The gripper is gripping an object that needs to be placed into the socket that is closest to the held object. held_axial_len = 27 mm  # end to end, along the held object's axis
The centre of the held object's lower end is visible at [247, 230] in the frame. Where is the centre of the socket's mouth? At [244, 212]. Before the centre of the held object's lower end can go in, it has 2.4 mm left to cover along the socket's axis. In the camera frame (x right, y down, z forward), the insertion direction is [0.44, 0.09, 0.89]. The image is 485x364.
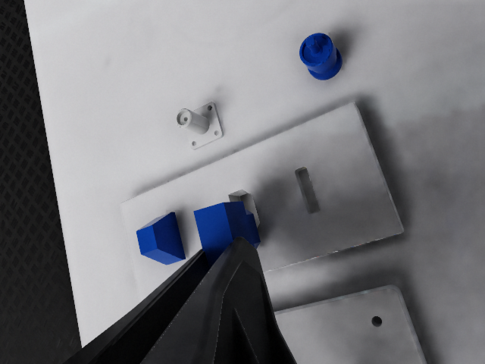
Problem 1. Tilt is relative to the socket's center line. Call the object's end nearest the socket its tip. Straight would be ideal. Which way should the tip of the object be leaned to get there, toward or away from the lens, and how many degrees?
Toward the lens, 3°
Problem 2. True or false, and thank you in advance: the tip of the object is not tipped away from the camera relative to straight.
False
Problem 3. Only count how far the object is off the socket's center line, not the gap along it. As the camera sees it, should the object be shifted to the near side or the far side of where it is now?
the far side
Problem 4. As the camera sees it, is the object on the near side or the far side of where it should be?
the near side
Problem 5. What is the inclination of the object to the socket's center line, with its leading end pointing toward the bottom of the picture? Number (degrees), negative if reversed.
-4
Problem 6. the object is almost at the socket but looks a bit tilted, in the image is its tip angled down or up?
its tip is angled up.
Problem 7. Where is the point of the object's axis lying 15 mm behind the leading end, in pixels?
[230, 234]
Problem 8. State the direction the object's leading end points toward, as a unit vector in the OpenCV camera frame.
[0.40, 0.02, 0.92]
